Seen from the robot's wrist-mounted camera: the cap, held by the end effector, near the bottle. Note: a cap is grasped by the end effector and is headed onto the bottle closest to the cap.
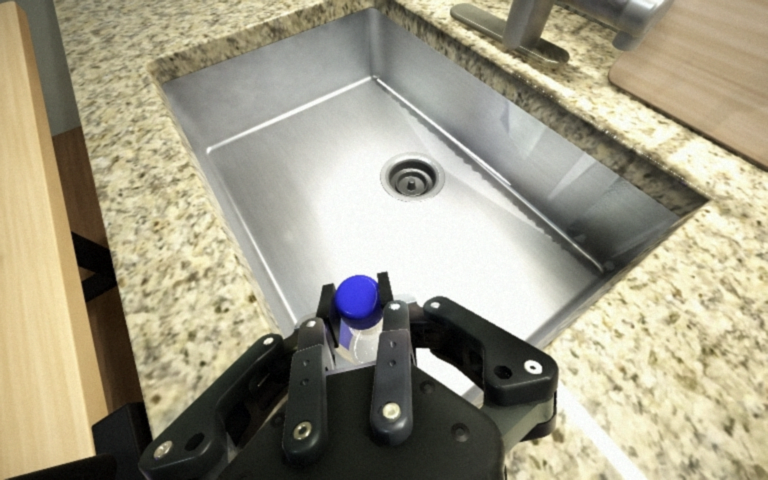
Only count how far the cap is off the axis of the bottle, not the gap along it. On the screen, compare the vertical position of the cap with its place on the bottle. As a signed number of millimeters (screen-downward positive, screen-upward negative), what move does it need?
-2.2 mm
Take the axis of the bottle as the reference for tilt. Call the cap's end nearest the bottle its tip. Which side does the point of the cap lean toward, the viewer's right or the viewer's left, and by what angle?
The viewer's right, 4°
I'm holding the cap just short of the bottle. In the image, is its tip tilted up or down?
Down
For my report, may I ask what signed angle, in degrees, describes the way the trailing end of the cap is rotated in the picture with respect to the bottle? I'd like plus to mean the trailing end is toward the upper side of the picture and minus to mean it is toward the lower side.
+7°
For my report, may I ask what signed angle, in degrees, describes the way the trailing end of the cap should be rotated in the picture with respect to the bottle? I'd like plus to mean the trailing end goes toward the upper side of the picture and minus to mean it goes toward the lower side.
-7°
